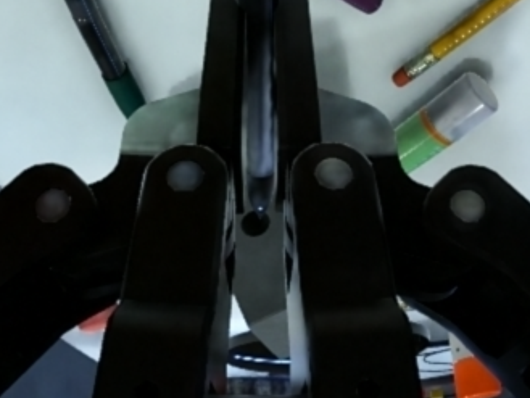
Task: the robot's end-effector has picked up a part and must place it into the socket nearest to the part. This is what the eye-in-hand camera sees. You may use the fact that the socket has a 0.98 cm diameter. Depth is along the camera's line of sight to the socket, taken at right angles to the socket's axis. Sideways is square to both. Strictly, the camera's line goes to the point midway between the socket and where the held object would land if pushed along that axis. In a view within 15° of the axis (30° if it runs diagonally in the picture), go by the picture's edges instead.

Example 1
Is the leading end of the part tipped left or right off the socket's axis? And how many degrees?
13 deg left
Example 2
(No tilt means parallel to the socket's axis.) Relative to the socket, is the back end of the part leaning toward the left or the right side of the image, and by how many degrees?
Toward the right side, 13 degrees
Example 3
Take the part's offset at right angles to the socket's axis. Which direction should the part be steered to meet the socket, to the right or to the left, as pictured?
It should be steered to the left.
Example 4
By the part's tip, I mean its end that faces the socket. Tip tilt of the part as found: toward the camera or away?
As found, the tip is tilted 6° away from the camera.
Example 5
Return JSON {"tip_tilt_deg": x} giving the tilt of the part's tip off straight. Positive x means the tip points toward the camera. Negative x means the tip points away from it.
{"tip_tilt_deg": -6}
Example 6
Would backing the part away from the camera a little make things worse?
No
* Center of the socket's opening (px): (255, 223)
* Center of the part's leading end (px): (260, 216)
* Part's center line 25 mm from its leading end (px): (260, 171)
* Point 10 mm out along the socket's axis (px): (246, 208)
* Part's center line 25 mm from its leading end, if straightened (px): (237, 173)
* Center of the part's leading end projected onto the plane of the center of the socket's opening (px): (268, 231)
